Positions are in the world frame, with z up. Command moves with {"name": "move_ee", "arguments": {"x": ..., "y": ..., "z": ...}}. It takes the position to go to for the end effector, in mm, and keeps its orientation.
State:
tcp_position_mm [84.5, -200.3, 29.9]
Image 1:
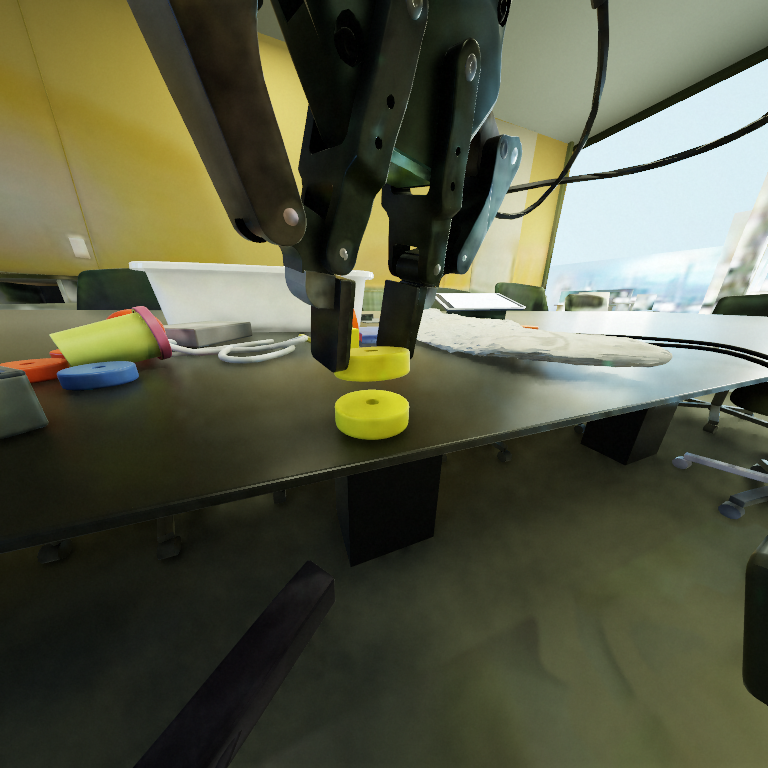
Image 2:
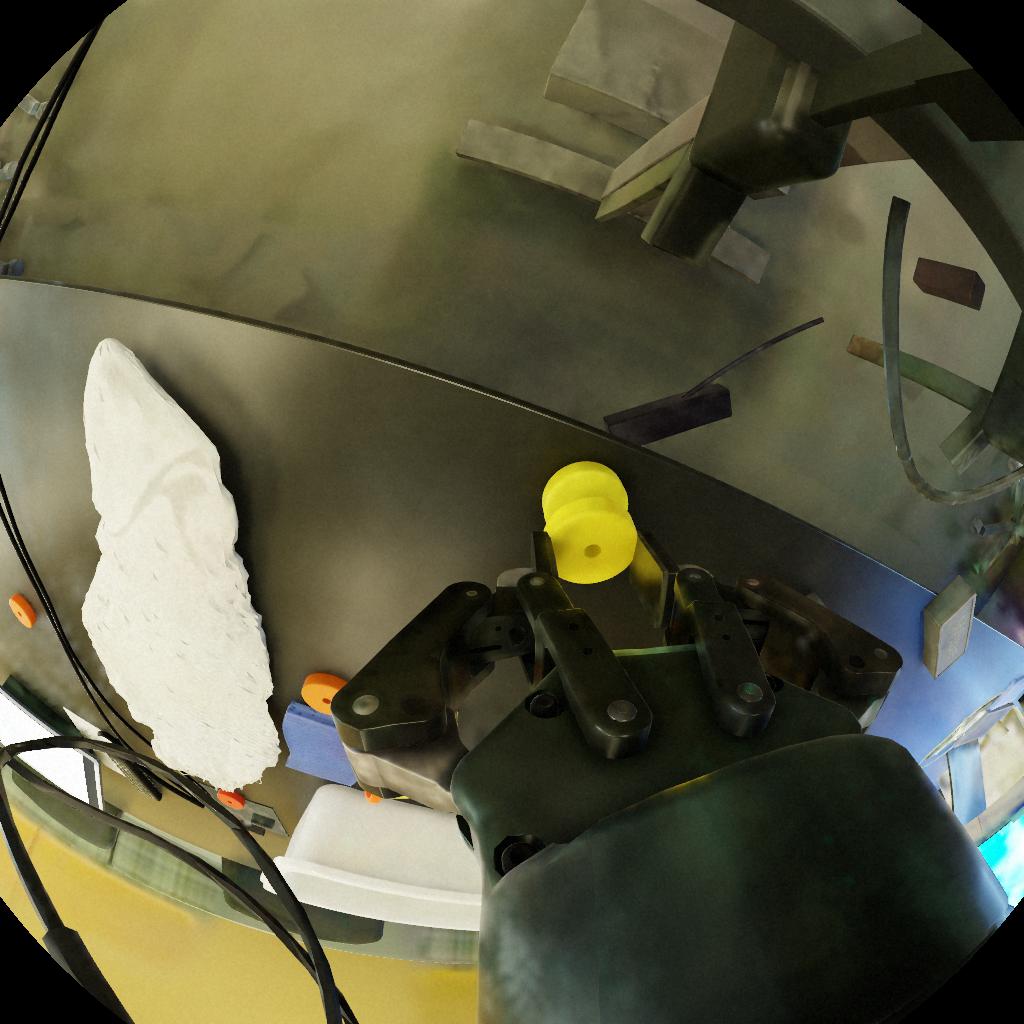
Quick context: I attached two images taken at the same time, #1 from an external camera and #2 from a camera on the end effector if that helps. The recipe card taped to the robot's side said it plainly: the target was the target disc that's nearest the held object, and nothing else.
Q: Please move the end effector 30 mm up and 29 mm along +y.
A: {"name": "move_ee", "arguments": {"x": 84.5, "y": -171.3, "z": 59.9}}
